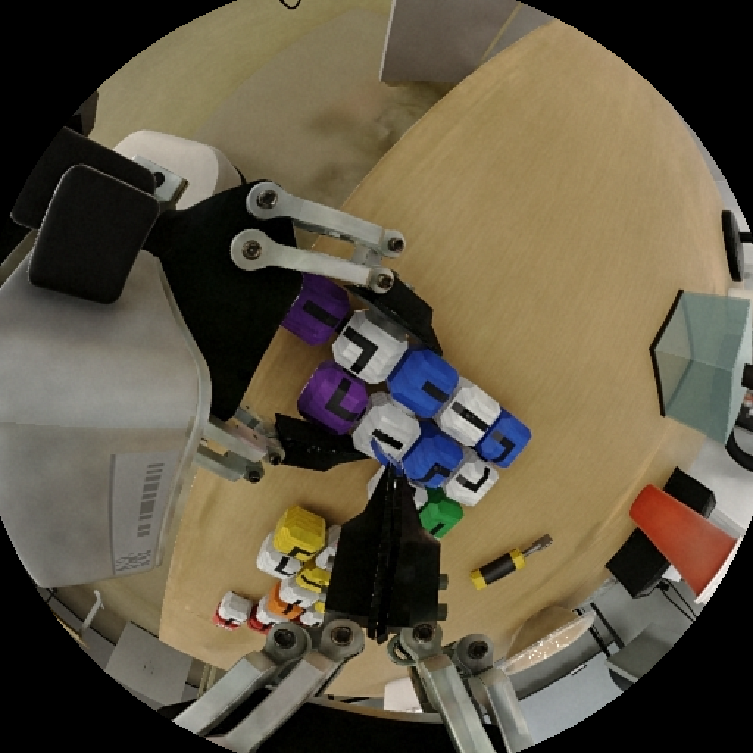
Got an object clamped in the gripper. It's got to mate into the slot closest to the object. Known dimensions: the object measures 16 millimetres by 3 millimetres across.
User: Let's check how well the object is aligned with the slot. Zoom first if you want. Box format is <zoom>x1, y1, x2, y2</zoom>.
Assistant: <zoom>310, 360, 460, 510</zoom>
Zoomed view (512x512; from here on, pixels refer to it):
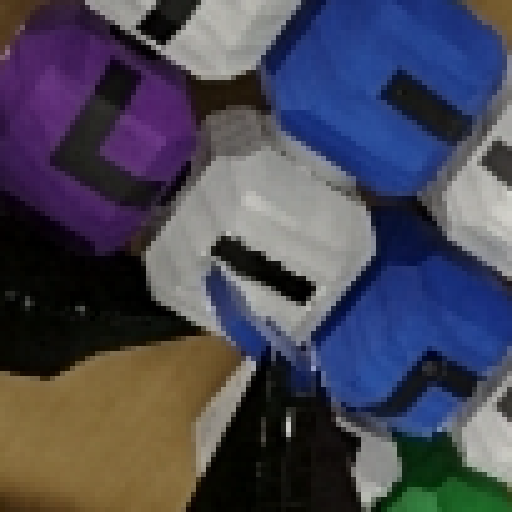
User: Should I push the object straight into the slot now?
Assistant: No. Swing the object's rear end 6° left and 9° away from the camera, pivoting on its leading end. Twist it 13° counterclockwise, as seen from its rear end. Shift the object 3.9 mm right and 2.6 mm towards the camera. Then guide it straight in.
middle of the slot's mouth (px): (264, 272)
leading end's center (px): (244, 304)
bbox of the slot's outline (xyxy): [208, 233, 319, 309]
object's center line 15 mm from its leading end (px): (264, 343)
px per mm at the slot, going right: 7.1
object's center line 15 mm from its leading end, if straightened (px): (257, 361)
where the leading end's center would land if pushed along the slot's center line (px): (242, 294)
